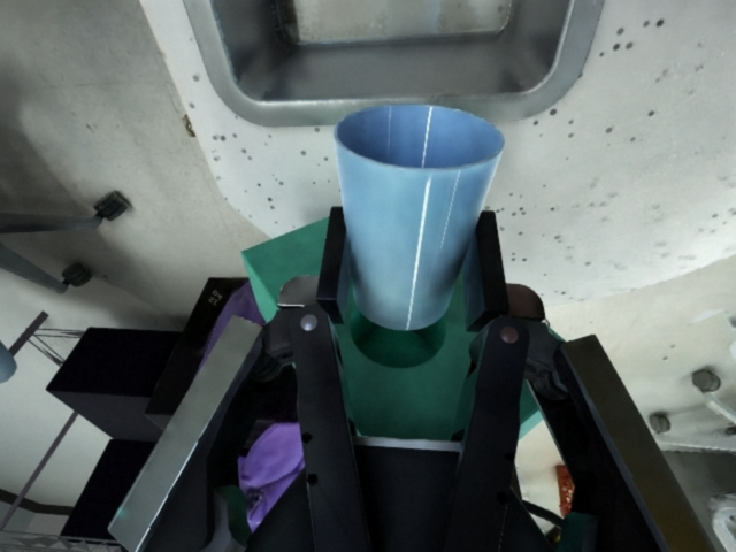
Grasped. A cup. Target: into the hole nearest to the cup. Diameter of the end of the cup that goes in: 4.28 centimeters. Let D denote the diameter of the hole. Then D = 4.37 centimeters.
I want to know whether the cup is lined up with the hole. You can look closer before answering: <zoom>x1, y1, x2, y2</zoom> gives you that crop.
<zoom>210, 30, 600, 420</zoom>
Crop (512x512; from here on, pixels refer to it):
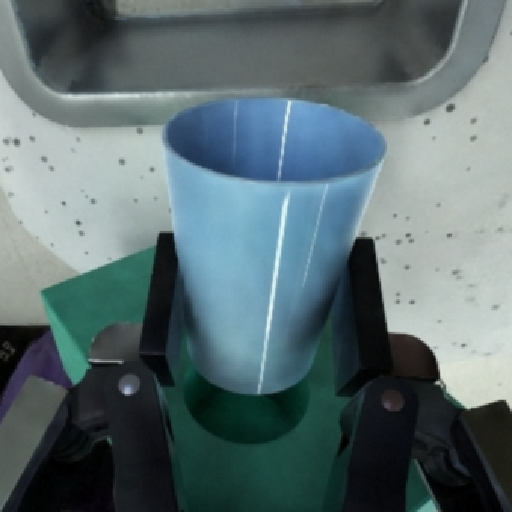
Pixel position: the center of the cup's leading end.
(250, 348)
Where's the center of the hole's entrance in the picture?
(245, 387)
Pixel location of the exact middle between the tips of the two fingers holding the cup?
(259, 250)
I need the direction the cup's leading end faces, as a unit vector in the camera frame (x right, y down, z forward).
[-0.01, 0.75, 0.67]
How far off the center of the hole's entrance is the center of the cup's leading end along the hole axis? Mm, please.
25 mm
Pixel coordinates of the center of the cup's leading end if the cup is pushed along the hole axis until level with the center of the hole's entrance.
(244, 394)
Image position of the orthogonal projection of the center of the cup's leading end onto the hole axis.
(251, 341)
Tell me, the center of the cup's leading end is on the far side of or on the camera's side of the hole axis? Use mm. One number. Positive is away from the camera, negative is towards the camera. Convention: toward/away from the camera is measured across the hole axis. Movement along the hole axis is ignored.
-3
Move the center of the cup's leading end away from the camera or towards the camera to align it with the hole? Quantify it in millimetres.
away, 3 mm
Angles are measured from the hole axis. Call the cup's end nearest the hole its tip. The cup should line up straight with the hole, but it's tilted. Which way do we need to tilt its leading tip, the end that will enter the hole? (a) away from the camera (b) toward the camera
a
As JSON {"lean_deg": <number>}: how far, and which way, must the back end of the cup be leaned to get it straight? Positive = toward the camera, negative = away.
{"lean_deg": 5.2}
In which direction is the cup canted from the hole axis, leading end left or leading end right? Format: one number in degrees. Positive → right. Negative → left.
+0.8
